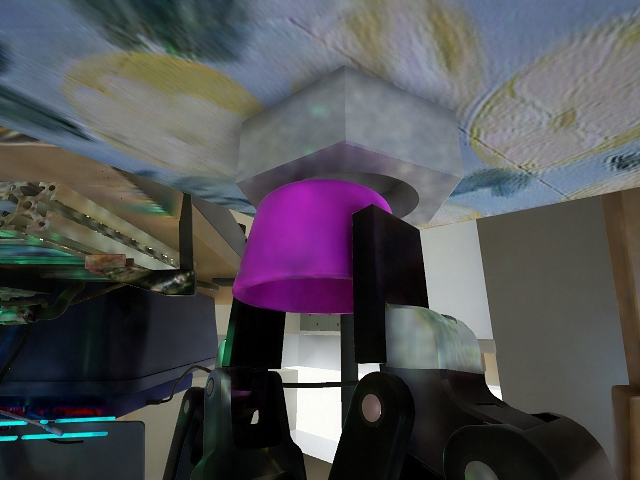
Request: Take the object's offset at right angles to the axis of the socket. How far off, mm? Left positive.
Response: 9 mm
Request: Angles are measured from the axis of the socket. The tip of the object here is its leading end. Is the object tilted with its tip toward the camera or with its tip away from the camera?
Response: It's tilted 6.3° with its tip away from the camera.
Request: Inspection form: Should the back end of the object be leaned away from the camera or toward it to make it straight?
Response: The back end should be leaned 6.3° away from the camera.
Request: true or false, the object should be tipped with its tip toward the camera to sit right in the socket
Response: true
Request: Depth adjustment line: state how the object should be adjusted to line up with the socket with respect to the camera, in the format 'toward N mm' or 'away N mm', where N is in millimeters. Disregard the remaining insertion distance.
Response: away 13 mm
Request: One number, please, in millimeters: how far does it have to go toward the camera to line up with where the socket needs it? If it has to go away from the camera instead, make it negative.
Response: -13 mm
